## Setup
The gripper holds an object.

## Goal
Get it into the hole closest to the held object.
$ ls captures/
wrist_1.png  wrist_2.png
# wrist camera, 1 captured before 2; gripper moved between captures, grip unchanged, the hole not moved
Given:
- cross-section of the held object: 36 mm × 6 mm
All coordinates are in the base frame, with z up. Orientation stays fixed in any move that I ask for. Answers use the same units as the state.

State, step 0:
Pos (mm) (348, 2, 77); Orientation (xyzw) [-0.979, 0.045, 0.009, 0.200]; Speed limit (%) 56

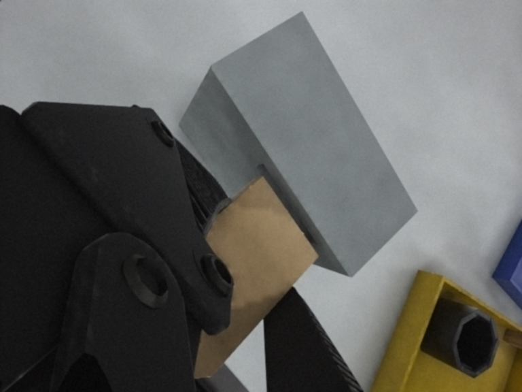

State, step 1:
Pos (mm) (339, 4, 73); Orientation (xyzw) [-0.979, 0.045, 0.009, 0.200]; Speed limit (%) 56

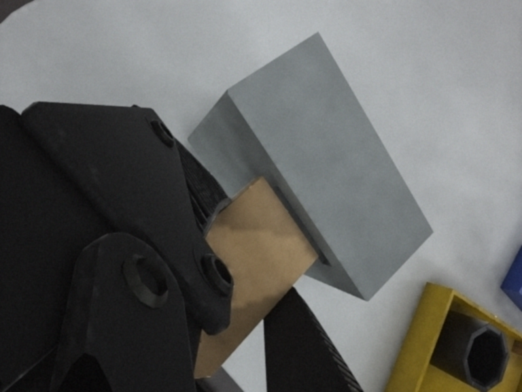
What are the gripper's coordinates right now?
(339, 4, 73)
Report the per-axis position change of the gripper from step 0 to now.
(-9, 2, -4)
